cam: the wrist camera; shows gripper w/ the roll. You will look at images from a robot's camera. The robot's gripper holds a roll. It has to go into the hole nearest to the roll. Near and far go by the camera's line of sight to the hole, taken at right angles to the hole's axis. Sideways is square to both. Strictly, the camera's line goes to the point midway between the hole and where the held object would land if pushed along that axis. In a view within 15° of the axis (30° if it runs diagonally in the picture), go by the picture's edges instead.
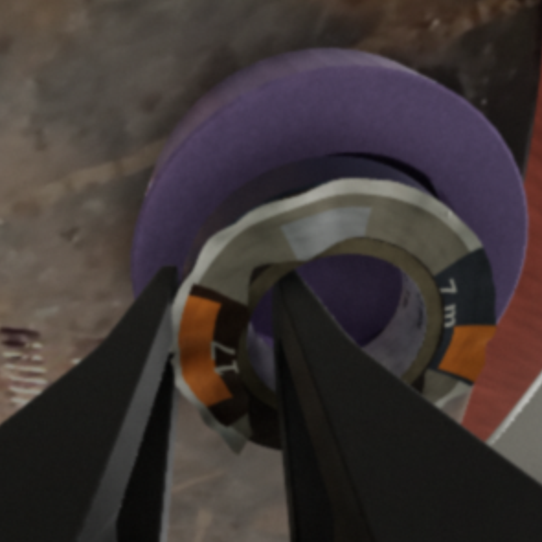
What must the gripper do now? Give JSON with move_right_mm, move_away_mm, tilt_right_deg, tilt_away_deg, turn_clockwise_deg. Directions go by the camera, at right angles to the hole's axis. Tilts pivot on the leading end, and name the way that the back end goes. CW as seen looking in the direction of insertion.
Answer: {"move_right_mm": 5.0, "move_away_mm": 7.0, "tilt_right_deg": -1, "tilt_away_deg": 4, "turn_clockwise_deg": 0}

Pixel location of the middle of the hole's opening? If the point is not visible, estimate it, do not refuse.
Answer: (341, 275)

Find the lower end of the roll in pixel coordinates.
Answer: (324, 294)

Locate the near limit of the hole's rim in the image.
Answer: (301, 162)

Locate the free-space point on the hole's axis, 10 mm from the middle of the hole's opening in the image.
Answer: (350, 297)

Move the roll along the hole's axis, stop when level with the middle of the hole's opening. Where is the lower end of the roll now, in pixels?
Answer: (314, 260)

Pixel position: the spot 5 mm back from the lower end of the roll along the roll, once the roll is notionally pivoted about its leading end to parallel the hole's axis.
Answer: (328, 306)
